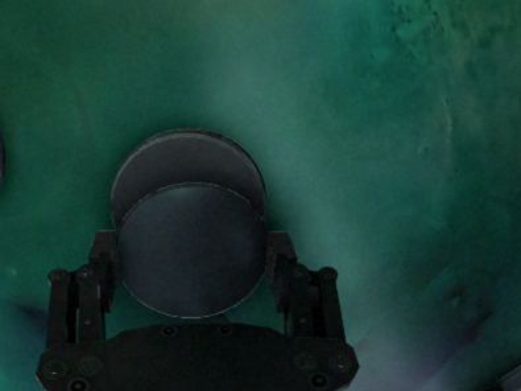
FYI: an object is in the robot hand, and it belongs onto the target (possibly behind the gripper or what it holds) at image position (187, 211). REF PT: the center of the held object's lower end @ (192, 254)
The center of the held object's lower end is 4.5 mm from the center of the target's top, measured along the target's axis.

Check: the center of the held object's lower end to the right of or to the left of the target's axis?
right
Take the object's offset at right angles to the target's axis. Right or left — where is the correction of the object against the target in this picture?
Left
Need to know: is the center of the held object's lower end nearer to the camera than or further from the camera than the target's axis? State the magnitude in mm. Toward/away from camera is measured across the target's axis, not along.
further, 16.6 mm
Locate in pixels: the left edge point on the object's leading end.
(114, 248)
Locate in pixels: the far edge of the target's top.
(181, 278)
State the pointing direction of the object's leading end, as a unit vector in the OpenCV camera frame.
[-0.04, -0.29, 0.96]
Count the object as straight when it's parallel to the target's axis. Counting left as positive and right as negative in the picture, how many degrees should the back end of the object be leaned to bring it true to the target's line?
5°
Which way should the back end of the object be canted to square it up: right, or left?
It should be canted left.
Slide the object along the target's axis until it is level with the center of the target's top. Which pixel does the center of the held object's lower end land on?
(193, 248)
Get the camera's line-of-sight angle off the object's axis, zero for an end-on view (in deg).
31°
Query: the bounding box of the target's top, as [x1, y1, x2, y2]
[110, 134, 266, 278]
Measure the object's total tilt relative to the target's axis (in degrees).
5°
